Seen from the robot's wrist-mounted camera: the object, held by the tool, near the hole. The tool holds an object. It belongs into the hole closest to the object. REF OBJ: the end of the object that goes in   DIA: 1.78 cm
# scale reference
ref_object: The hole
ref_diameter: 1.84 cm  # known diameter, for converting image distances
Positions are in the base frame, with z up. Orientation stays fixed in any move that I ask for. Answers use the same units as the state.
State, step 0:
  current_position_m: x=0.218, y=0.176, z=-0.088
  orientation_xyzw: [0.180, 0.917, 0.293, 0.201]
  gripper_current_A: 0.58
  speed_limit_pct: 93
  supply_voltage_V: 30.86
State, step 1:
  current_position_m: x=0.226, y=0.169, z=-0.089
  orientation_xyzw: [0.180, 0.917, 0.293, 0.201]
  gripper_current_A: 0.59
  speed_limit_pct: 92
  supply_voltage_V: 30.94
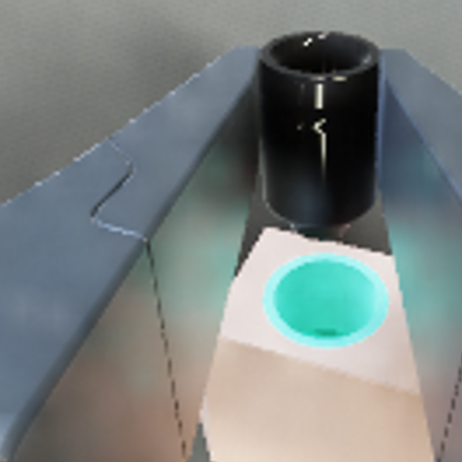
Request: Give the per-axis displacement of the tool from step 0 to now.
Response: x=0.008, y=-0.007, z=-0.001

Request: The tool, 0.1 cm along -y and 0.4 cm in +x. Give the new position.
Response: x=0.230, y=0.168, z=-0.089
